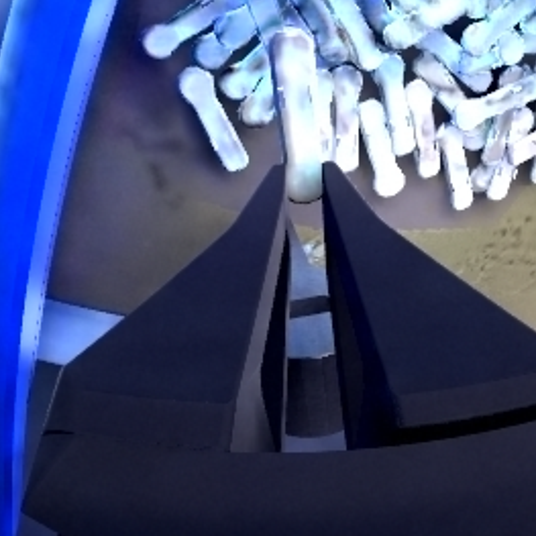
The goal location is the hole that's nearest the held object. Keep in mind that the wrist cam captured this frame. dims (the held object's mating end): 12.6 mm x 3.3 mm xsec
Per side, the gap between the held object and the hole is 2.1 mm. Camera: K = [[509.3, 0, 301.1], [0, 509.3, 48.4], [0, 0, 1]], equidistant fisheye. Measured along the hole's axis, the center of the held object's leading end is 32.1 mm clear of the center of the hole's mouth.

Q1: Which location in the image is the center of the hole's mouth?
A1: (301, 307)
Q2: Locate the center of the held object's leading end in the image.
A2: (306, 203)
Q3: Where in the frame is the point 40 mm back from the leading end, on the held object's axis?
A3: (289, 34)
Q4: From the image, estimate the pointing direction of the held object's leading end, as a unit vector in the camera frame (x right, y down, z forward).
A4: [0.10, 0.98, 0.20]
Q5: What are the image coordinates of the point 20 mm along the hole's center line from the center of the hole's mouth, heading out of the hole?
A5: (294, 247)
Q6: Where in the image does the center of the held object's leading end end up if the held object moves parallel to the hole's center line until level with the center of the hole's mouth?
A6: (317, 305)
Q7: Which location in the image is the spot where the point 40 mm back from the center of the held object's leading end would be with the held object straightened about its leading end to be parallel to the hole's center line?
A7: (290, 35)
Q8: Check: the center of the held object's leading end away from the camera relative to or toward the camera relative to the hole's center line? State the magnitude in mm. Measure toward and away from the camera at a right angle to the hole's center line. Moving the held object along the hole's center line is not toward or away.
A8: 0 mm
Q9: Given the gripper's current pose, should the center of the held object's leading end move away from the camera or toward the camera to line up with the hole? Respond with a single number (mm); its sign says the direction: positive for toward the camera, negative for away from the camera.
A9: 0
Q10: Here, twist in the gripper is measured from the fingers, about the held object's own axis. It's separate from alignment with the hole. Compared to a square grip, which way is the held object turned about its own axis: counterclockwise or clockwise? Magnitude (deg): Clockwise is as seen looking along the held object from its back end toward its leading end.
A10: counterclockwise, 7.7°
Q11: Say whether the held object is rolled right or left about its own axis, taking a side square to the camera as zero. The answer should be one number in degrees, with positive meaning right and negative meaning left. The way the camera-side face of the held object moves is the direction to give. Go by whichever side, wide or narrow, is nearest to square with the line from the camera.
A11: +5.9
